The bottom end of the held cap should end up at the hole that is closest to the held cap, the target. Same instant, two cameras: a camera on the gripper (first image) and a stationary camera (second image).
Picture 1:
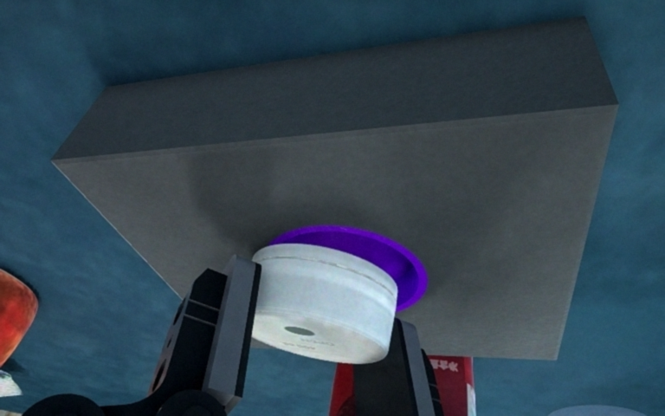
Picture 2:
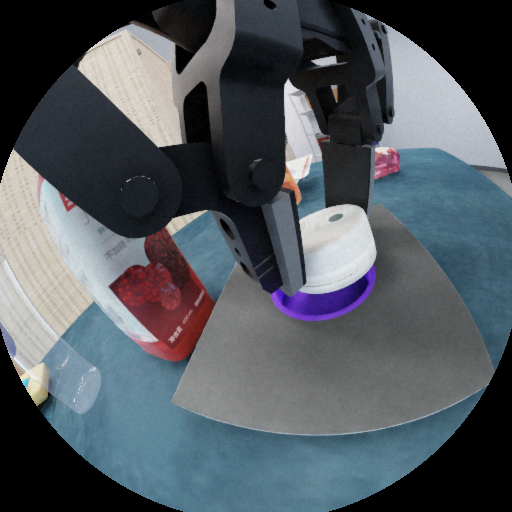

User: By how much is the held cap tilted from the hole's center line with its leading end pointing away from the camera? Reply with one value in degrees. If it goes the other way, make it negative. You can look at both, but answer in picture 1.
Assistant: -9.8

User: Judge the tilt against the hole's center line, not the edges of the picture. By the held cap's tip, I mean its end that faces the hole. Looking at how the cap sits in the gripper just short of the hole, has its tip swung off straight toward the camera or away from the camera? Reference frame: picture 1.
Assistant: Its tip has swung 9.8° toward the camera.

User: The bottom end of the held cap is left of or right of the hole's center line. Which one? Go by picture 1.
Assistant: left

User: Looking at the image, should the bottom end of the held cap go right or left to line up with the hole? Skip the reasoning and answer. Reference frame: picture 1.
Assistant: right

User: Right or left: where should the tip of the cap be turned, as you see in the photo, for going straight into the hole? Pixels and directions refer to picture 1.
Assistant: left

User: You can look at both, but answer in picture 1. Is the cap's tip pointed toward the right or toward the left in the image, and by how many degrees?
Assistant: Toward the right, 2.7°

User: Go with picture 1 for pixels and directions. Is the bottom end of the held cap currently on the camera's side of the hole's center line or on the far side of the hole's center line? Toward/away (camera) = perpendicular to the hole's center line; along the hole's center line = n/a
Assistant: camera's side

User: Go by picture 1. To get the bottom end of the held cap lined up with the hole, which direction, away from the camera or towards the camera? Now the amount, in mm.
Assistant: away, 4 mm
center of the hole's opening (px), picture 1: [343, 276]
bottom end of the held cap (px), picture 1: [324, 277]
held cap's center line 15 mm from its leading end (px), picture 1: [311, 331]
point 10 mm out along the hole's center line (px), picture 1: [338, 308]
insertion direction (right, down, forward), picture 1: [0.15, -0.76, 0.63]
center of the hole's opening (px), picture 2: [321, 275]
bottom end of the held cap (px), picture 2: [331, 261]
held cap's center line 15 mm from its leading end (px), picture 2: [319, 230]
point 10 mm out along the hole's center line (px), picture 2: [316, 256]
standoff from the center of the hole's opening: 4 mm
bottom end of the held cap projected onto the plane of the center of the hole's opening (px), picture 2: [332, 267]
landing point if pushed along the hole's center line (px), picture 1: [326, 266]

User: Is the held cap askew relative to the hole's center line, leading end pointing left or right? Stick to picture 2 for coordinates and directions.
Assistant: right

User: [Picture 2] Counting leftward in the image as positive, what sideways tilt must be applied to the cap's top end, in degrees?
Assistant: -8.0°

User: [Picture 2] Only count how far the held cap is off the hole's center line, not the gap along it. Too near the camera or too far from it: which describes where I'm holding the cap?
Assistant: Too far from it.
